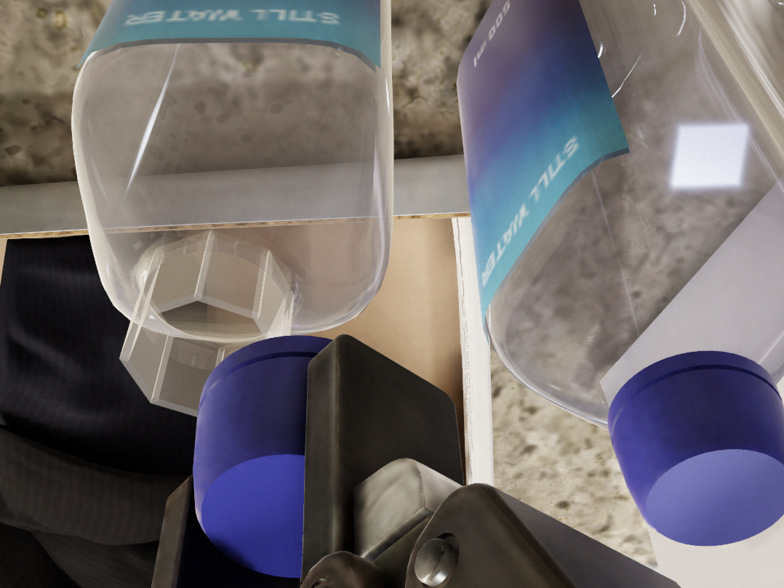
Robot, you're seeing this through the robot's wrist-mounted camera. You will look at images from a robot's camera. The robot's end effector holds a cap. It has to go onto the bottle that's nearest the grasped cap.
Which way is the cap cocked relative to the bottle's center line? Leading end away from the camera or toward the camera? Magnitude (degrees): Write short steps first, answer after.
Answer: If it were straight, the cap would be seen about 43° from end-on
It's seen about 44° from end-on
Its tail end leans 44 - 43 = 1° away from the camera, so its leading end points toward the camera
Answer: toward, 1°
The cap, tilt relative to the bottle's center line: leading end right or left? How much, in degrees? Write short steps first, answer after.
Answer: Leading end at (303, 410)
20 mm back along its center line: (293, 511)
If it were straight, that would be at (295, 510)
The difference has a component of 2.1 px left
At about 7.24 px/mm, that's 2.1 / 7.24 = 0.3 mm
Its tail end leans asin(0.3 / 20) = 1° that way, so its leading end points right
Answer: right, 1°
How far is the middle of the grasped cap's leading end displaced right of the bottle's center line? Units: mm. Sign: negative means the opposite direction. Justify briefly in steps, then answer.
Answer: Leading end at (303, 410), bottle at (204, 359)
Gap along the axis ≈ 8.3 mm
Pushed straight on, it lands at (306, 375)
Its miss has a component of 104.0 px right
Scale that way ≈ 6.36 px/mm
Offset = 104.0 / 6.36 = 16.4 mm
Answer: 16.4
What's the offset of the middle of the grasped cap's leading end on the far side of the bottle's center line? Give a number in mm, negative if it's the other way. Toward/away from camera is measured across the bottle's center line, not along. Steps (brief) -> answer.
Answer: Leading end at (303, 410), bottle at (204, 359)
Gap along the axis ≈ 8.3 mm
Pushed straight on, it lands at (306, 375)
Its miss has a component of 2.3 px away from the camera
Scale that way ≈ 4.77 px/mm
Offset = 2.3 / 4.77 = 0.5 mm
Answer: 0.5
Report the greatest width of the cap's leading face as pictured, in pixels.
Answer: 206 px
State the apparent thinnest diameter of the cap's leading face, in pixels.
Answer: 151 px
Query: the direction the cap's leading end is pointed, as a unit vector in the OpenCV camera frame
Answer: [0.00, -0.59, 0.81]
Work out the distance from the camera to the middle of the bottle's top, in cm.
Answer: 17.3 cm
